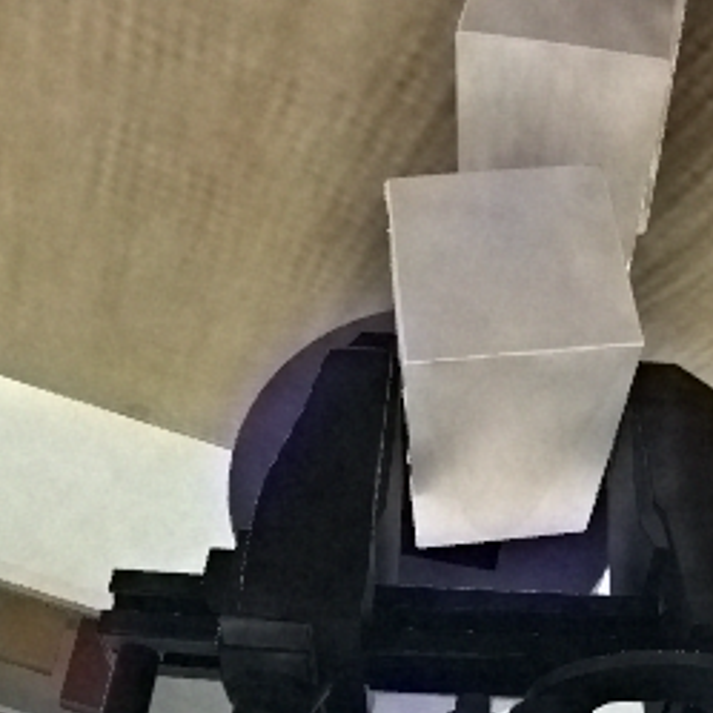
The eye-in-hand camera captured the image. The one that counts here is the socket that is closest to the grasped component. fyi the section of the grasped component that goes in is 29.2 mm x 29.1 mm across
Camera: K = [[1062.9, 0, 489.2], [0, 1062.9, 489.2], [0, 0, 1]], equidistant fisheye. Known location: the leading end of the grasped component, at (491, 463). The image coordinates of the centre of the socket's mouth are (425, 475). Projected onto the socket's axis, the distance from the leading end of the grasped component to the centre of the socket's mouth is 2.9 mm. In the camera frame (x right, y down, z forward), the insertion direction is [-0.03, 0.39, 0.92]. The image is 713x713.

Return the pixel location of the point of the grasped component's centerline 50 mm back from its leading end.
(505, 307)

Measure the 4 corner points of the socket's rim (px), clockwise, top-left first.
(362, 386), (526, 415), (495, 571), (321, 538)

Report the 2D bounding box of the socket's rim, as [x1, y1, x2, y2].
[321, 386, 526, 571]

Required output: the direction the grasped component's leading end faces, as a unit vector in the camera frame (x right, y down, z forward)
[-0.03, 0.40, 0.92]

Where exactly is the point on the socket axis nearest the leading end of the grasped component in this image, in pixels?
(425, 468)

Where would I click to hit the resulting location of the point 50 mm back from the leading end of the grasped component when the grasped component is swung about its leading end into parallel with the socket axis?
(502, 309)

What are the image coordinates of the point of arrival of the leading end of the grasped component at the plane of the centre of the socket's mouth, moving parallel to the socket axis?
(491, 470)

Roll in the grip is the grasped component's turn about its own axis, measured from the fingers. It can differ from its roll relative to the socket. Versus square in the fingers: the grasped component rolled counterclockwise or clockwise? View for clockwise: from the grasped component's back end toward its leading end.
Counterclockwise

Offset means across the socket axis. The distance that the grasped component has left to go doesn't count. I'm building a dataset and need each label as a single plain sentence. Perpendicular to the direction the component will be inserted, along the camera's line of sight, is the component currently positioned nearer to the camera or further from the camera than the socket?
It is positioned further from the camera.

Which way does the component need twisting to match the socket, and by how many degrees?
Clockwise, 18°

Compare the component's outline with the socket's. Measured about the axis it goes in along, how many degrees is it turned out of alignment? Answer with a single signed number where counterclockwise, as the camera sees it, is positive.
+18 degrees
